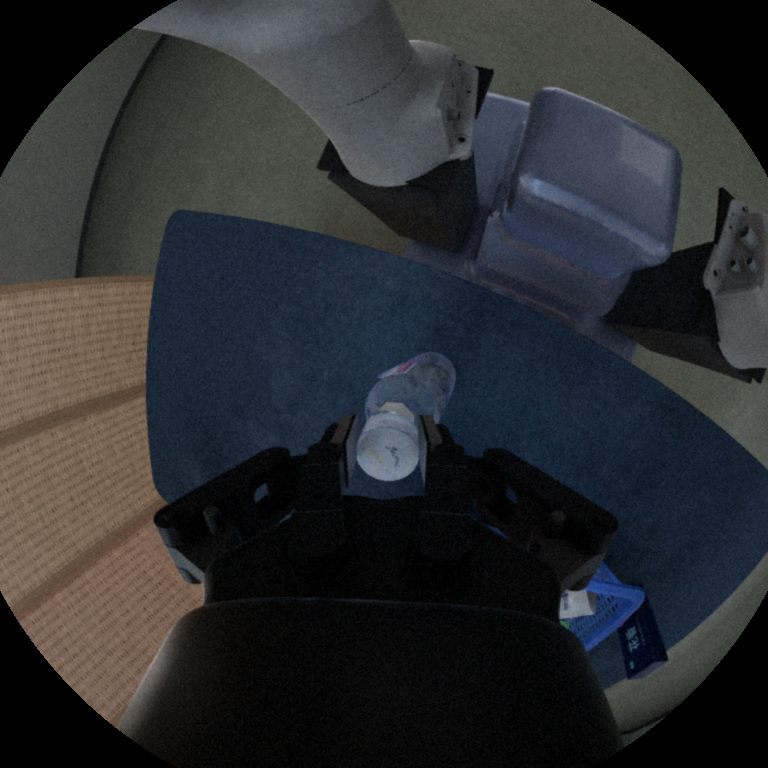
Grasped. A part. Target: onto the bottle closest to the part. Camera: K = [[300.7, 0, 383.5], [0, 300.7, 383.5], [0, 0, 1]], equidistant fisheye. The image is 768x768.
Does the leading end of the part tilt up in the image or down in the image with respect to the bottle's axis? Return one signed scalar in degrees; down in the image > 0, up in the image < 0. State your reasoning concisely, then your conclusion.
Leading end at x=390, y=437
20 mm back along its center line: x=387, y=454
If it were straight, that would be at x=379, y=451
The difference has a component of 2.0 px down in the image
At about 1.71 px/mm, that's 2.0 / 1.71 = 1.2 mm
Its back end leans asin(1.2 / 20) = 3° that way, so its leading end points up in the image
Answer: -3

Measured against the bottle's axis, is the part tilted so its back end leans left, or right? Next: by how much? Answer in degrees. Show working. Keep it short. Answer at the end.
Leading end at x=390, y=437
20 mm back along its center line: x=387, y=454
If it were straight, that would be at x=379, y=451
The difference has a component of 7.7 px right
At about 1.85 px/mm, that's 7.7 / 1.85 = 4.2 mm
Its back end leans asin(4.2 / 20) = 12° that way, so its leading end points left
Answer: 12° right
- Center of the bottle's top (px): x=386, y=431
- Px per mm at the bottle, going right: 1.6
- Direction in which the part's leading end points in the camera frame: [0.11, -0.29, 0.95]
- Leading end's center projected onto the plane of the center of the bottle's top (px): x=393, y=433
